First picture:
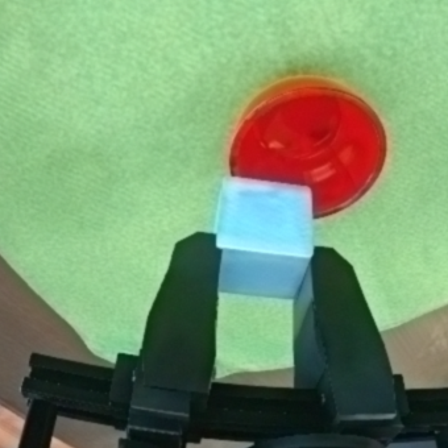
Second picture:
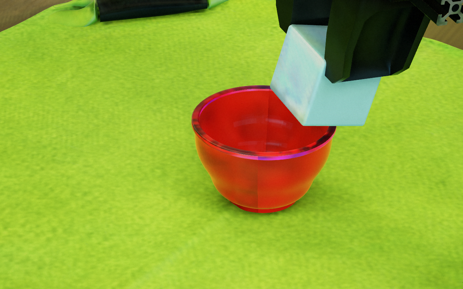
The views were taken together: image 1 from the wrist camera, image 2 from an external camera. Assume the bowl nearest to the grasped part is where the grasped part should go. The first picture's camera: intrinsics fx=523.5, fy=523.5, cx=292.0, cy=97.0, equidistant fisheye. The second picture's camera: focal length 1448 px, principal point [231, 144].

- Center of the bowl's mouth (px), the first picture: [310, 160]
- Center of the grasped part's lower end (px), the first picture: [260, 205]
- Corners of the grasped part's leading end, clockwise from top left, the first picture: [223, 173], [311, 185], [293, 233], [214, 223]
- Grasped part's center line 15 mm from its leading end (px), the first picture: [259, 249]
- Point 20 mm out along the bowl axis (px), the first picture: [323, 203]
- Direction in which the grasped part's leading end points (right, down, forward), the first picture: [-0.01, -0.64, 0.77]
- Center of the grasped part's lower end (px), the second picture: [315, 107]
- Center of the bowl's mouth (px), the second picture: [264, 118]
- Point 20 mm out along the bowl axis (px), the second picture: [266, 63]
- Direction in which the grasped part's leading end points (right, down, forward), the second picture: [-0.26, 0.84, 0.47]
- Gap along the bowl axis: 8.6 mm
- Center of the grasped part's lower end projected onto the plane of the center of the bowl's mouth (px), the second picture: [314, 130]
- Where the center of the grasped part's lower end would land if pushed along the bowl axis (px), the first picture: [257, 187]
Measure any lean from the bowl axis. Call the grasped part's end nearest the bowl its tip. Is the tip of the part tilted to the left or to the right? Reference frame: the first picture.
The tip is tilted to the right.
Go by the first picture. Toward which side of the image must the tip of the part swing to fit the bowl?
Left
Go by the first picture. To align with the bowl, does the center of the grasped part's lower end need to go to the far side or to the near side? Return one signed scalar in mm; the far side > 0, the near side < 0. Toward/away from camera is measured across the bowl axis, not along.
-5.6
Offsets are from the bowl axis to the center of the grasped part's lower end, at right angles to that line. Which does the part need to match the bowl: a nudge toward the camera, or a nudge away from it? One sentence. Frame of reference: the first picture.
It needs a nudge toward the camera.
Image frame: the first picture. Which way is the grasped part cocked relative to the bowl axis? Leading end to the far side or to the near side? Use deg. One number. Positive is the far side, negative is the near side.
-10.5
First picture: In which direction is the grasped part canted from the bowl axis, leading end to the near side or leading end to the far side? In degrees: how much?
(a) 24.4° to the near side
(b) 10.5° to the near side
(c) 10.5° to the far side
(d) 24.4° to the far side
b
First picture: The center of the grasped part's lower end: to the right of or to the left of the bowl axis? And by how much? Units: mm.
16.9 mm left
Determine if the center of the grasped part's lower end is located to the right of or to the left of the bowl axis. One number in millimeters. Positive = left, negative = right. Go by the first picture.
16.9
